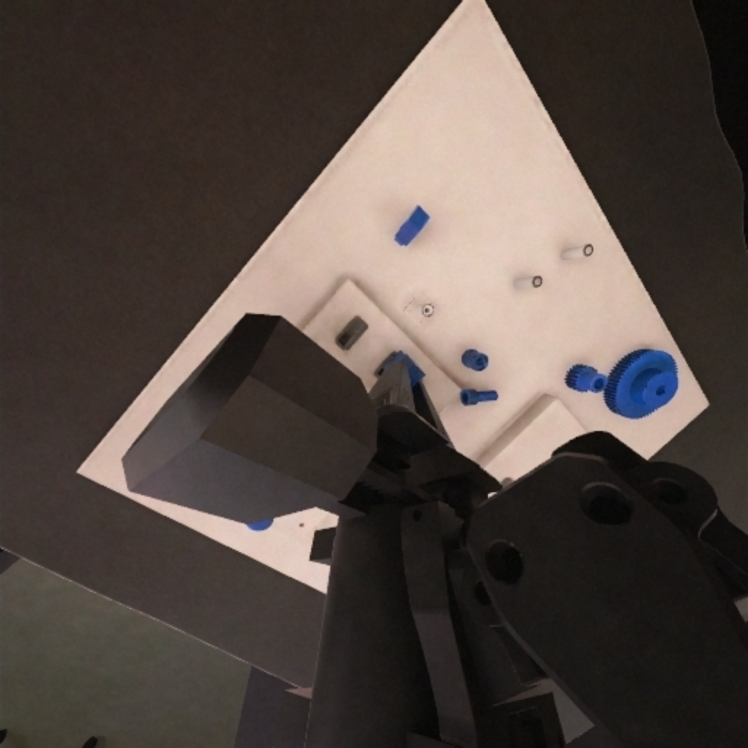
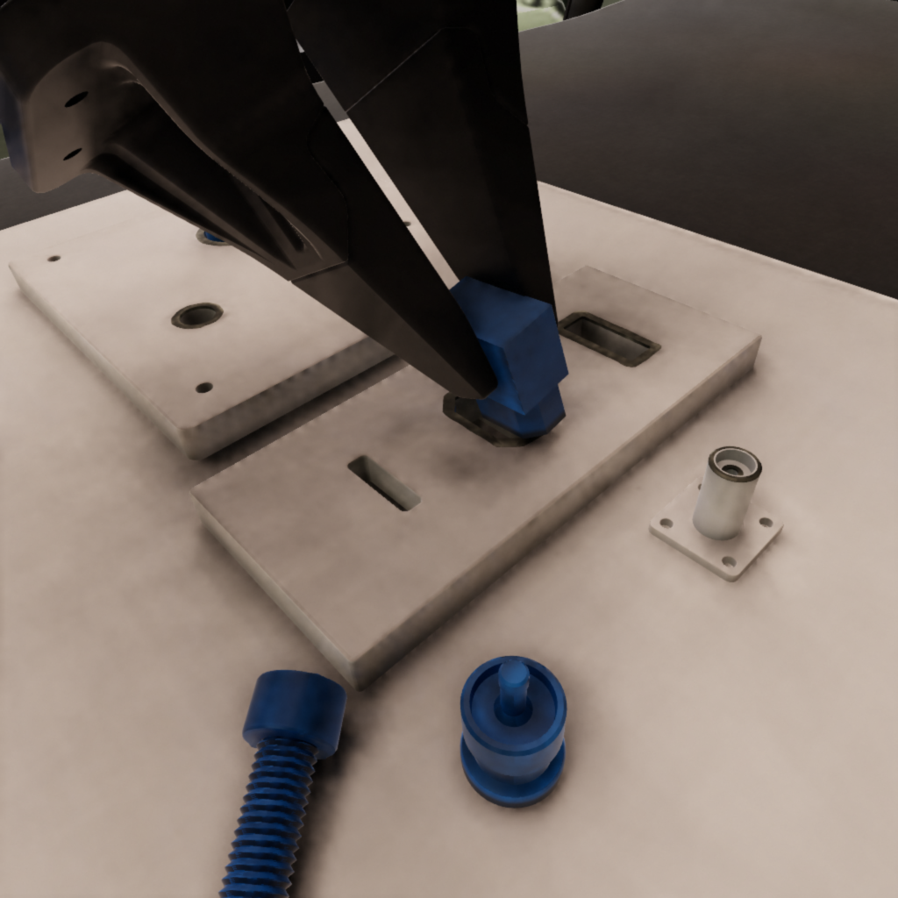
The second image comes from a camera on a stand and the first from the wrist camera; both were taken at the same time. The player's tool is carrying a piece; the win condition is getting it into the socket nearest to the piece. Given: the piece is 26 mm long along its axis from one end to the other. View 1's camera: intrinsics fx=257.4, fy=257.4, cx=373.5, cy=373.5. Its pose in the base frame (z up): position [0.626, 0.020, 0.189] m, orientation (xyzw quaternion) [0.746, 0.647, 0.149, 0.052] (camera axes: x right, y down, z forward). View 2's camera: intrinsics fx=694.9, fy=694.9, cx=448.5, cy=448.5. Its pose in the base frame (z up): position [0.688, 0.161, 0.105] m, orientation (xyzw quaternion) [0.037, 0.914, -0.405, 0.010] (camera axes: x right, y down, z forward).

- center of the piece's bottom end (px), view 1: [395, 362]
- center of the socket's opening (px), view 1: [390, 368]
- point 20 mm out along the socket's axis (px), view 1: [397, 376]
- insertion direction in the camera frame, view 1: [-0.15, -0.27, 0.95]
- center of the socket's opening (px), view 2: [492, 413]
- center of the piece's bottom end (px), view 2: [517, 413]
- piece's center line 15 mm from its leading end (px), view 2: [498, 355]
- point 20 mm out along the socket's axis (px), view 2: [491, 328]
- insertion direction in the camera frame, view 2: [0.05, 0.74, 0.67]
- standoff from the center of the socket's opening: 2 mm
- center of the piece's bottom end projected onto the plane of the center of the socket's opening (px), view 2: [517, 422]
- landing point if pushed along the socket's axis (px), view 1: [394, 361]

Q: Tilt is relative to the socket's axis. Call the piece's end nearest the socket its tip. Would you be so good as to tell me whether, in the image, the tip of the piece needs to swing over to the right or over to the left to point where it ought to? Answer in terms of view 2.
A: It needs to swing 14° over to the left.

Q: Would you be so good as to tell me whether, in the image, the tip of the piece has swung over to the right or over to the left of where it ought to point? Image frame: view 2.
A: It has swung 14° over to the right.

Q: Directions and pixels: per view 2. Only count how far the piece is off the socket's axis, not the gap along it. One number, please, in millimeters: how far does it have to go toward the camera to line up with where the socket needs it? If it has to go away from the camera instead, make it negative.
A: -3 mm

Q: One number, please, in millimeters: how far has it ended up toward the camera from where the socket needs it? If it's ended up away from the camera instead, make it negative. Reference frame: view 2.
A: +3 mm

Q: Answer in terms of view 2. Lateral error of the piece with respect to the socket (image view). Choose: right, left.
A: Right

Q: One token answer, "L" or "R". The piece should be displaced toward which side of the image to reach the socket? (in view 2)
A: L

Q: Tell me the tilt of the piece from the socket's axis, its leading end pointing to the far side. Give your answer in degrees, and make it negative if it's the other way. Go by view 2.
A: 5
